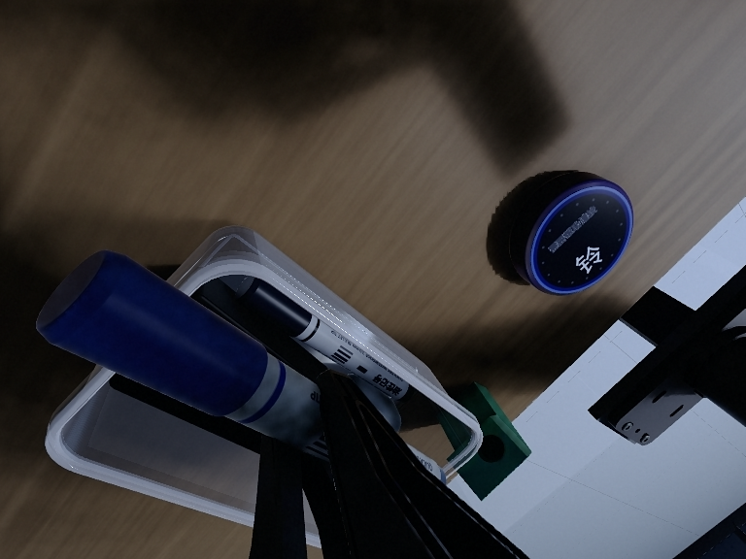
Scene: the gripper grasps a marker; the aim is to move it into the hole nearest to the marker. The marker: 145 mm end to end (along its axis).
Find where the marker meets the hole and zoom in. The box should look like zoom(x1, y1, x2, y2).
zoom(360, 390, 500, 530)
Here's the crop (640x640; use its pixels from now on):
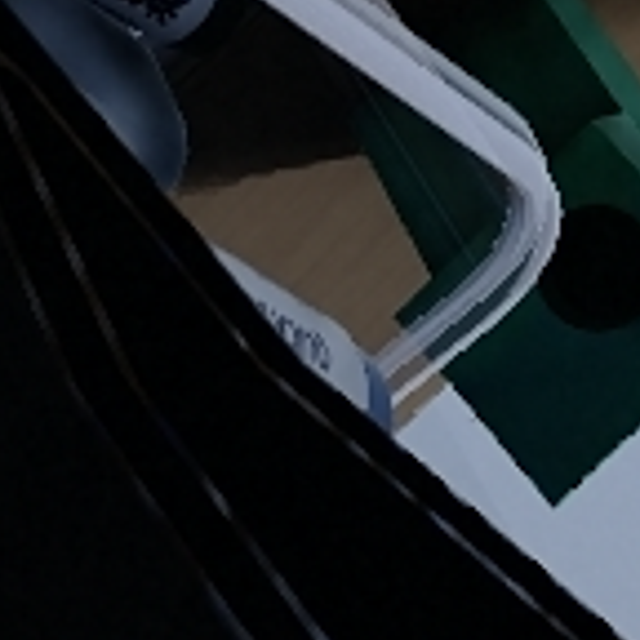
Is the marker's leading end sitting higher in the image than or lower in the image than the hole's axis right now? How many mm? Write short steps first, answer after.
Leading end at (318, 430), hole at (596, 267)
Gap along the axis ≈ 117.9 mm
Pushed straight in, it lands at (573, 276)
Its miss has a component of 9.9 px down in the image
Scale that way ≈ 7.65 px/mm
Offset = 9.9 / 7.65 = 1.3 mm
Final answer: lower, 1.3 mm
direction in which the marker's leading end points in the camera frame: [0.52, 0.55, 0.65]
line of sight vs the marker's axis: 28°
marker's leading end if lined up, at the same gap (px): (353, 417)
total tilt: 23°
